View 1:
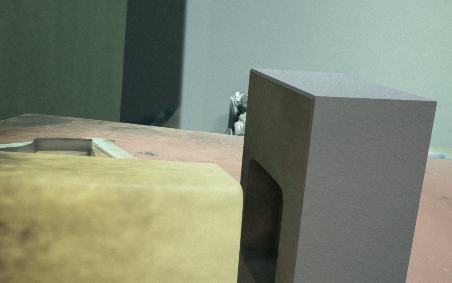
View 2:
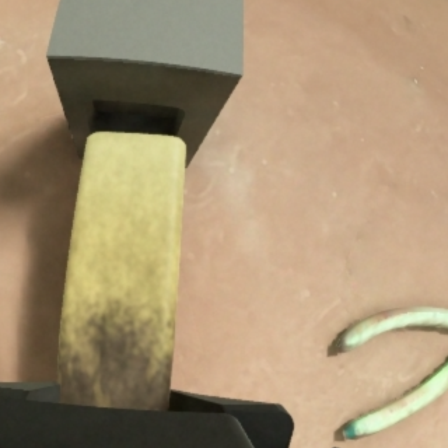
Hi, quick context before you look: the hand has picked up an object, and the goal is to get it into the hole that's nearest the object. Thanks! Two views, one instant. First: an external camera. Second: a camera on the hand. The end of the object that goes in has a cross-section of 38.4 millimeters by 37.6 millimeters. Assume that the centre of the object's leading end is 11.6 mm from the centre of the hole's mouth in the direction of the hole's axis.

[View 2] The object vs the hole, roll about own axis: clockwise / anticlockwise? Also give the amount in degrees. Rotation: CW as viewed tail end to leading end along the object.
Anticlockwise, 7°
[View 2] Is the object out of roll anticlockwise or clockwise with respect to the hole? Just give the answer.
Anticlockwise
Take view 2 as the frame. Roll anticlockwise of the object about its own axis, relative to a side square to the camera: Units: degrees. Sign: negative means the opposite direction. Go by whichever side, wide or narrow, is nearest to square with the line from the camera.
7
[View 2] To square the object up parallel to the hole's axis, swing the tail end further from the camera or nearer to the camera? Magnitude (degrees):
Further, 1°
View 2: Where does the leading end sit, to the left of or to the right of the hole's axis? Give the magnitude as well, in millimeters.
Right, 3.4 mm
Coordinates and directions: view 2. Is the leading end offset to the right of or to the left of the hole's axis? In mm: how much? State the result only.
Right, 3.4 mm
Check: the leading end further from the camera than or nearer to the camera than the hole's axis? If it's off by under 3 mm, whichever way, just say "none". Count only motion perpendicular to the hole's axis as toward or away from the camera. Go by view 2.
none
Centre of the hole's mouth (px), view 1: (259, 226)
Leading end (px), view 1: (228, 229)
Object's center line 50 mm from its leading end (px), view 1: (63, 229)
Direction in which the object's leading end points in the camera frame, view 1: [0.97, 0.04, 0.23]
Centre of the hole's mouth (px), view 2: (133, 122)
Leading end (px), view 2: (139, 149)
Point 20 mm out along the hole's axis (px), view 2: (128, 168)
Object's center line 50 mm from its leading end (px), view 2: (126, 272)
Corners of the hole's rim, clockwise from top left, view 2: (83, 99), (187, 108), (173, 143), (90, 136)
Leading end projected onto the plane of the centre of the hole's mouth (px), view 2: (142, 123)
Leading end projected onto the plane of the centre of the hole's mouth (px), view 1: (262, 229)
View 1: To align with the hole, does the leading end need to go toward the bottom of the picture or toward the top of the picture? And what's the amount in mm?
Up, 0.8 mm
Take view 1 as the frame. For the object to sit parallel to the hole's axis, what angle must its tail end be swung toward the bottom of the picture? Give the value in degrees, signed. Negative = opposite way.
1
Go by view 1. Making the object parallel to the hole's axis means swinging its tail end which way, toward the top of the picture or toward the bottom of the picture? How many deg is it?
Down, 1°
